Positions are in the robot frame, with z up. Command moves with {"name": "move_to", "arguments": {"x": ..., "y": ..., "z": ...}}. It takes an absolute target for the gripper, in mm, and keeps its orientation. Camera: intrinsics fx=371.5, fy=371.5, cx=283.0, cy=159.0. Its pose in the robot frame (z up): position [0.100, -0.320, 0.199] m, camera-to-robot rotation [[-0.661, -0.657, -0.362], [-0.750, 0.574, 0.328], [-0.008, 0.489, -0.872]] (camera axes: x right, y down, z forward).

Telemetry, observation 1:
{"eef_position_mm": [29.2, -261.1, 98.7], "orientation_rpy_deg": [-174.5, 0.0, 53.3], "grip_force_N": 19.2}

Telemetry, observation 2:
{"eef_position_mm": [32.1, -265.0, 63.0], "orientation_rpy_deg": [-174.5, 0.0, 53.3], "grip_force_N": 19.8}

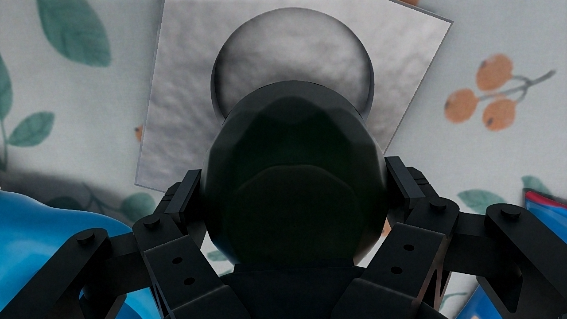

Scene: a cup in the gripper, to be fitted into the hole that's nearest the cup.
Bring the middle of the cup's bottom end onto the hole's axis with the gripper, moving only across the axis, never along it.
{"name": "move_to", "arguments": {"x": 54.3, "y": -283.7, "z": 63.0}}
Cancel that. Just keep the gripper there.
{"name": "move_to", "arguments": {"x": 32.1, "y": -265.0, "z": 63.0}}
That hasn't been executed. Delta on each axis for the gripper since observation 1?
[2.9, -3.9, -35.7]
